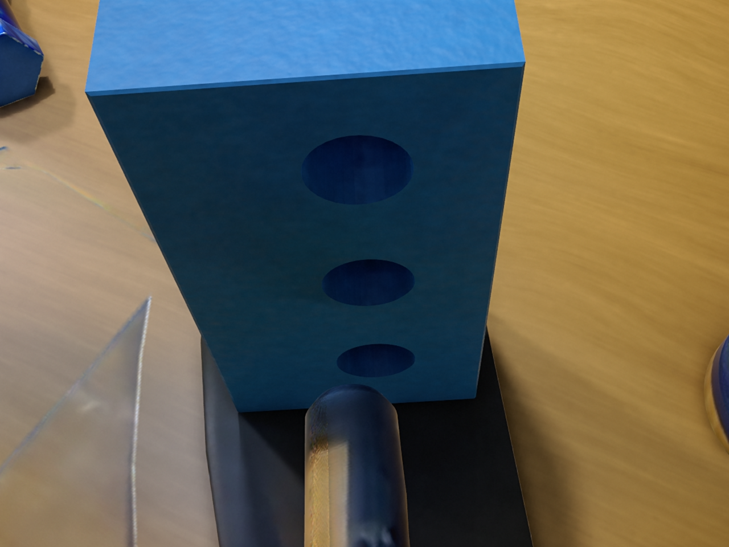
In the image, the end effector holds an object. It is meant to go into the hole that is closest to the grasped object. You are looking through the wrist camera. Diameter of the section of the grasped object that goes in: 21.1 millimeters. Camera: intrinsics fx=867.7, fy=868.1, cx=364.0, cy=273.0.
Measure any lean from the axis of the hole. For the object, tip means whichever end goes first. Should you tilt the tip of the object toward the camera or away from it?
toward
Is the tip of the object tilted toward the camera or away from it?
away
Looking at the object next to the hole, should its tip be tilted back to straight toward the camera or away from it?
Its tip should be tilted back toward the camera.
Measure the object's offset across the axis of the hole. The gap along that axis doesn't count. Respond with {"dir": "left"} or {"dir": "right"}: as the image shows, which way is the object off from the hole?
{"dir": "left"}
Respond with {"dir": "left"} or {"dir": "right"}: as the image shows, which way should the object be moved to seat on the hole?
{"dir": "right"}
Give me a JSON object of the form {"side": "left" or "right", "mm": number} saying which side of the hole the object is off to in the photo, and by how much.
{"side": "left", "mm": 5.4}
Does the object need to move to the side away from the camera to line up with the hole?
No
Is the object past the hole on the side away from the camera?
Yes
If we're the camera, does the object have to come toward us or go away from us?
toward us
